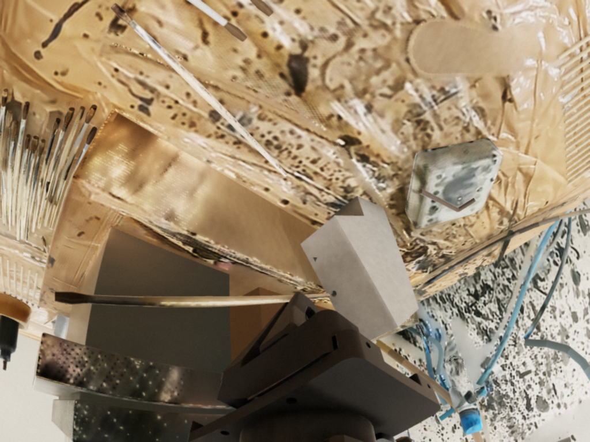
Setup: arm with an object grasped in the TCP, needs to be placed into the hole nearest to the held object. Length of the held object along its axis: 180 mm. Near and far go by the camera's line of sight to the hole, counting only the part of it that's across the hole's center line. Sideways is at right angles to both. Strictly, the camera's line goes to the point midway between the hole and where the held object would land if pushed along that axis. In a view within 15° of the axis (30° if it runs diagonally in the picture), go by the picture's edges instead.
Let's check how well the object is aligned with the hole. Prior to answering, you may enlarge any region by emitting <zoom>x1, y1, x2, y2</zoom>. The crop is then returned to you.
<zoom>260, 250, 360, 350</zoom>
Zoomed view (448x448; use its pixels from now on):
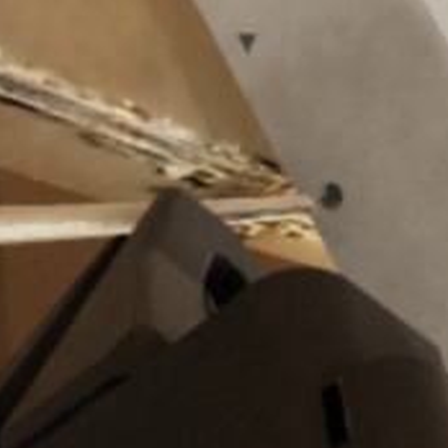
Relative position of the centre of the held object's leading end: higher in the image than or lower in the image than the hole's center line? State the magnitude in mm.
0.2 mm lower
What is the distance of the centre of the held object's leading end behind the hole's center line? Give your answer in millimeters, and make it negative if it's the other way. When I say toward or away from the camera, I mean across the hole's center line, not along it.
-0.4
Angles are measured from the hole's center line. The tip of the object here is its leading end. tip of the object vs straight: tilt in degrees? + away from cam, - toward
-2°
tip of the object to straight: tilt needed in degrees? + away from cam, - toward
+2°
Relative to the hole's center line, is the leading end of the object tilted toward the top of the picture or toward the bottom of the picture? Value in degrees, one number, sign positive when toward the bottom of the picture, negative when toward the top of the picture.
10
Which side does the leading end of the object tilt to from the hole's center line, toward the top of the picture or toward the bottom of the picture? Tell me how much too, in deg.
10° down
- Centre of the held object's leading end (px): (309, 205)
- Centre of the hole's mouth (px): (330, 196)
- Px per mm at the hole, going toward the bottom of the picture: 5.7
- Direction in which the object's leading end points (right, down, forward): [0.71, 0.13, 0.69]
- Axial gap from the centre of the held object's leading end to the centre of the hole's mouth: 7.3 mm
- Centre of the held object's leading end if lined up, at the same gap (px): (307, 204)
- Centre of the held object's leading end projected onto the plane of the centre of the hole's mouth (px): (332, 196)
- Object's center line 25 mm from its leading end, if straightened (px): (219, 238)
